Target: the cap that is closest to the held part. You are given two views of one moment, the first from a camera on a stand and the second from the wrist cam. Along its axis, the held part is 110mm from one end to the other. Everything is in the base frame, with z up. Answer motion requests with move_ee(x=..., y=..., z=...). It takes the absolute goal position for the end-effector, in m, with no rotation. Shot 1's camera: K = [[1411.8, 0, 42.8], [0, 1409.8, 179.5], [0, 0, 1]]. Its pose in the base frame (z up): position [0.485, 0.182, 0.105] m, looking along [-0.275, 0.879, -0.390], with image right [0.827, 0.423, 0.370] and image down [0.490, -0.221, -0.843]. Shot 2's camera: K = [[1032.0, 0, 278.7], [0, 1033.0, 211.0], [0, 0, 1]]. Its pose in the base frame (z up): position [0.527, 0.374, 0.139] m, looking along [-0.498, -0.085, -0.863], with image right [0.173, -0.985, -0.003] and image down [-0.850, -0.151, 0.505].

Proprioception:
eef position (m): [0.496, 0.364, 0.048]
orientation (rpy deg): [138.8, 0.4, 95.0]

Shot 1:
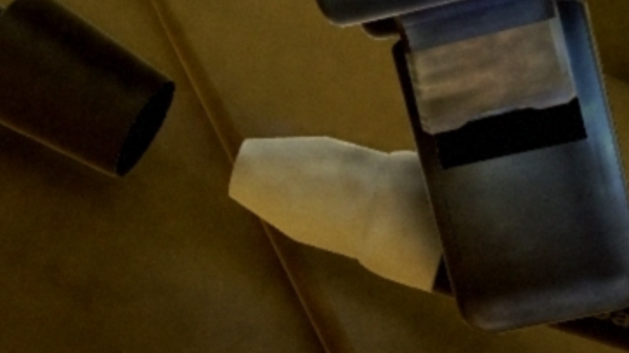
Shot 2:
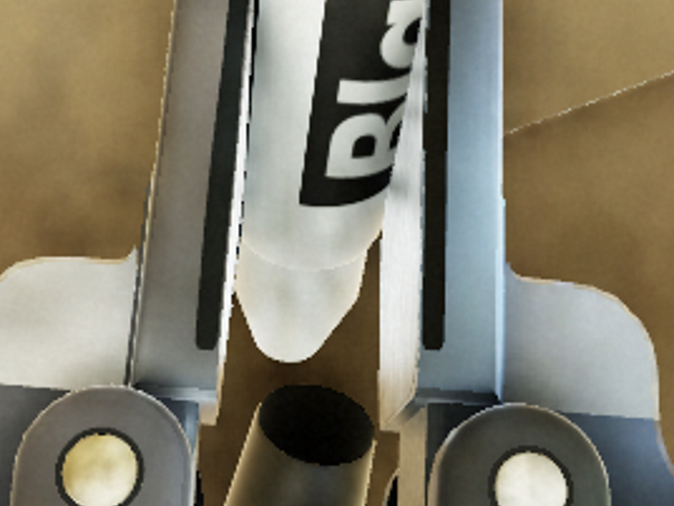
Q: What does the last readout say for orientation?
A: [138.8, 0.4, 95.0]
